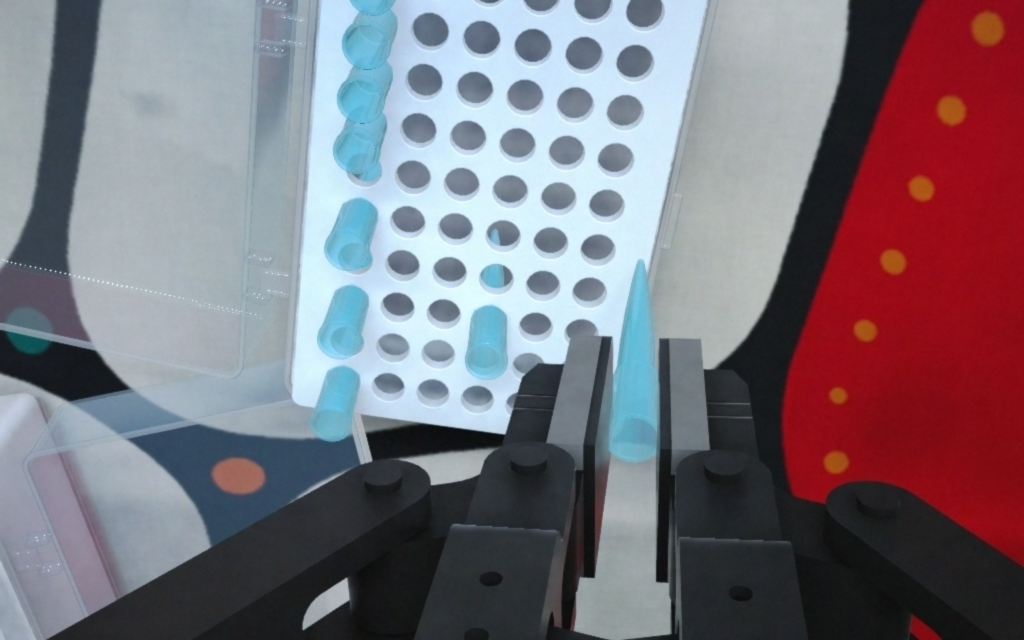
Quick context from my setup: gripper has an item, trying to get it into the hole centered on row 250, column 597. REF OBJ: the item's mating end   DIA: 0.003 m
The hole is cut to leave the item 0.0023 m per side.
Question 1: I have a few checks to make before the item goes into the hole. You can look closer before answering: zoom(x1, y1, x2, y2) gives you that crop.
zoom(560, 170, 750, 360)
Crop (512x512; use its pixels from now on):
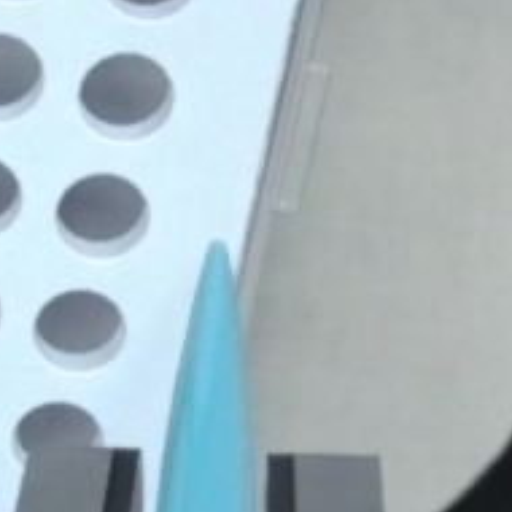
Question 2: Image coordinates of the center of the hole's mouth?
[101, 218]
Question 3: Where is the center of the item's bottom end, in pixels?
[217, 247]
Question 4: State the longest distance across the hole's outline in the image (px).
92
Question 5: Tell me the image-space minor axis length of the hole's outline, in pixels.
84
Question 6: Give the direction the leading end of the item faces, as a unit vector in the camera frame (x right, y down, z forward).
[0.12, -0.45, 0.89]
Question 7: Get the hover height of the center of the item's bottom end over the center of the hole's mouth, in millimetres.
7.3
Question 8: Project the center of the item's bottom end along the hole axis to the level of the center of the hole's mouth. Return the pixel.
[210, 212]
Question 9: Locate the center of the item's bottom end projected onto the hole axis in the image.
[106, 253]
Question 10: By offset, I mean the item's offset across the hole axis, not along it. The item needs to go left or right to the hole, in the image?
Left
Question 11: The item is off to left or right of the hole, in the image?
Right
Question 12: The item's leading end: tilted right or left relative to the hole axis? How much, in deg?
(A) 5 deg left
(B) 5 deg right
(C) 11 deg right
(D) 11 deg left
B
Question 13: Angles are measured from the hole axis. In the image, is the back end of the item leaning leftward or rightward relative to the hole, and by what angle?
Leftward, 5°
